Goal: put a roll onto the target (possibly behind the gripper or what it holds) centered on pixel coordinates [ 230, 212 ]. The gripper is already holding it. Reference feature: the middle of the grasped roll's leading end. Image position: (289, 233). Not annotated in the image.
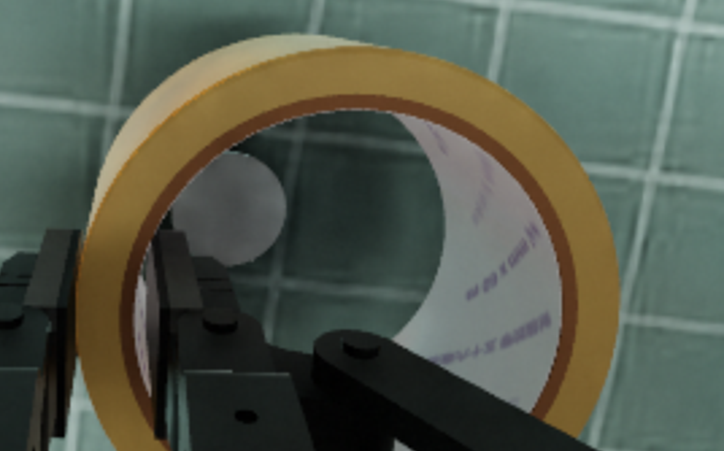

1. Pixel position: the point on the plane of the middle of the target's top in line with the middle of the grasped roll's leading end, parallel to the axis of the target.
(282, 225)
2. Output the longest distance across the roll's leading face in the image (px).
400 px
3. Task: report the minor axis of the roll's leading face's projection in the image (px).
381 px
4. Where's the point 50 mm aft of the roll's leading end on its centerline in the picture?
(341, 311)
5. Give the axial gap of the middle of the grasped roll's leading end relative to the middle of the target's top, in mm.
6.8 mm
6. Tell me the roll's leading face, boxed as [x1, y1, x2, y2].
[92, 35, 488, 417]
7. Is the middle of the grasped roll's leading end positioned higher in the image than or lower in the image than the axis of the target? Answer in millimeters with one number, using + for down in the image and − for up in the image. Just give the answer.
3.6
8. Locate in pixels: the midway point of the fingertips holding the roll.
(114, 292)
